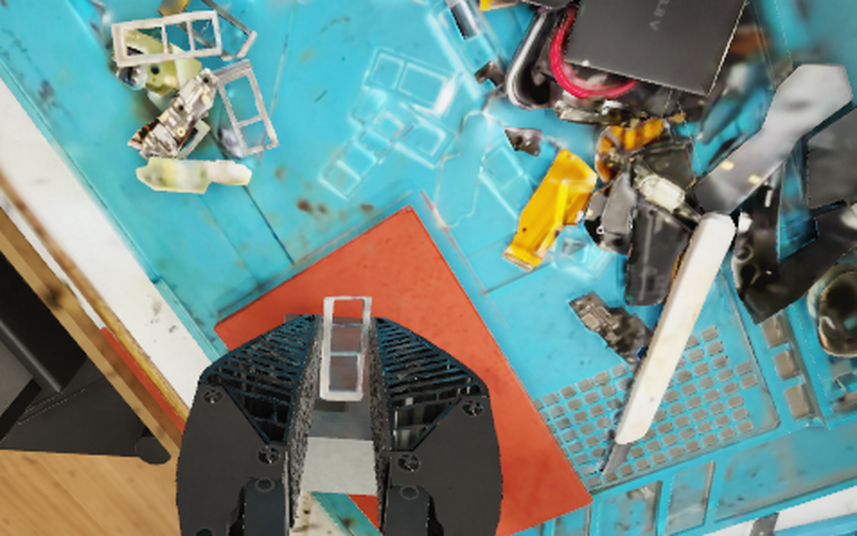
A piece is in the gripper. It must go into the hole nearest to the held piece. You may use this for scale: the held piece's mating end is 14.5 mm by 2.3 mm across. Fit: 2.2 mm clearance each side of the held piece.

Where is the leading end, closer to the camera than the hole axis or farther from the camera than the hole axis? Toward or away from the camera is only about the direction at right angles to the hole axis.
Closer
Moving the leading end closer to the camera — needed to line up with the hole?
No
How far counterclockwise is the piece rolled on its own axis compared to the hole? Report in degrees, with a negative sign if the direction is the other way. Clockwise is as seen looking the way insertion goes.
3
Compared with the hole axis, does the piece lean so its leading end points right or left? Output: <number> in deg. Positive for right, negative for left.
1
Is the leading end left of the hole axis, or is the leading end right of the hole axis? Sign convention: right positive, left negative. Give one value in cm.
0.60
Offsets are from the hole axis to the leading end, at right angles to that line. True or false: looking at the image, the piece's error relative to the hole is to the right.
True
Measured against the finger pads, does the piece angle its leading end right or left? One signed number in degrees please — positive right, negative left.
-2
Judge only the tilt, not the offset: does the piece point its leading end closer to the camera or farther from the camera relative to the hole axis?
Closer
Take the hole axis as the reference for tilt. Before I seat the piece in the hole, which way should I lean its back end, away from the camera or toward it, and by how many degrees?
Toward the camera, by 4 degrees.
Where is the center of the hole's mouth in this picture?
(322, 405)
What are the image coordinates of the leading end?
(340, 399)
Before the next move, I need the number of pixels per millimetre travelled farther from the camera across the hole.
1.7
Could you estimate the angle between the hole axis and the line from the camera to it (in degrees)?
55°
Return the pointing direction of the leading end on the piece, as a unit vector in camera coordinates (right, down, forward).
[-0.04, 0.91, 0.41]
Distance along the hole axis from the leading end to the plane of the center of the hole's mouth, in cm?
0.72 cm
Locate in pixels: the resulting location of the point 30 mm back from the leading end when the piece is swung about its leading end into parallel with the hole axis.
(348, 319)
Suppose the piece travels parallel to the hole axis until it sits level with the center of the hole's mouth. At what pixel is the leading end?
(338, 416)
